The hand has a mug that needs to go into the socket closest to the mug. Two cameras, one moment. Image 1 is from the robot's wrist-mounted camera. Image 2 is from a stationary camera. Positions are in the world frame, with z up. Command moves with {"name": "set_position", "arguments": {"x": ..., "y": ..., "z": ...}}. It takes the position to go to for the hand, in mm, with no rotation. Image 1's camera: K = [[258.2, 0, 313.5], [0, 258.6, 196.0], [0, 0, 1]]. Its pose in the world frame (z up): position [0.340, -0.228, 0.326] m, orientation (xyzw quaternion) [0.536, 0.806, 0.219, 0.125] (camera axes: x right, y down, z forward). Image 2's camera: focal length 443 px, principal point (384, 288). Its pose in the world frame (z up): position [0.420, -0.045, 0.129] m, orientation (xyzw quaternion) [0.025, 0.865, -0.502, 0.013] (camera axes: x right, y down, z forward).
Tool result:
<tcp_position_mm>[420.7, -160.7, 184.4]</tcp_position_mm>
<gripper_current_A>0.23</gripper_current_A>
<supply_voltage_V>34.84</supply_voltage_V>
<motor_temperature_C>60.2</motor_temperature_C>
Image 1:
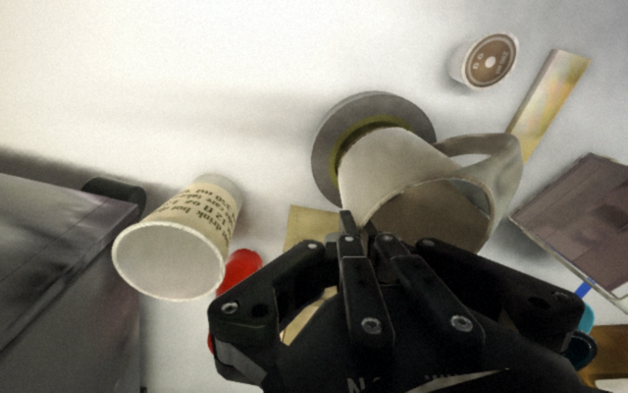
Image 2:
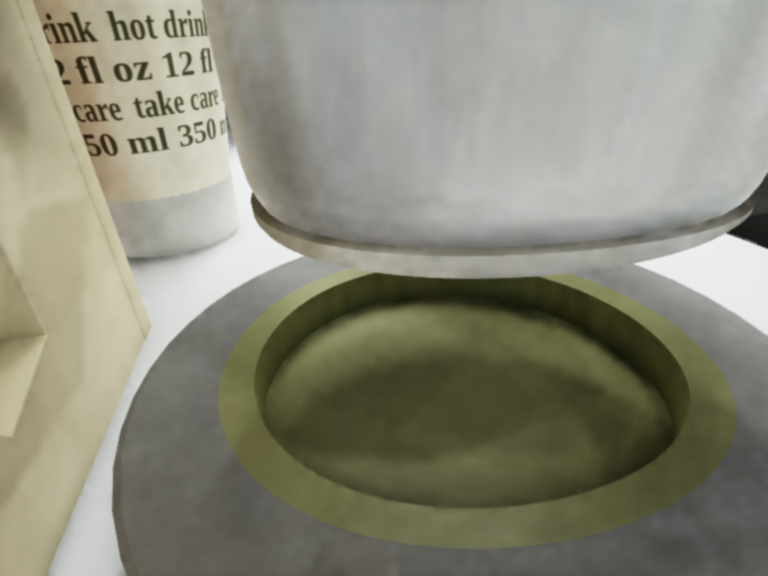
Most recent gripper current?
0.23 A

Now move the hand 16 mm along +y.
{"name": "set_position", "arguments": {"x": 420.7, "y": -144.7, "z": 184.4}}
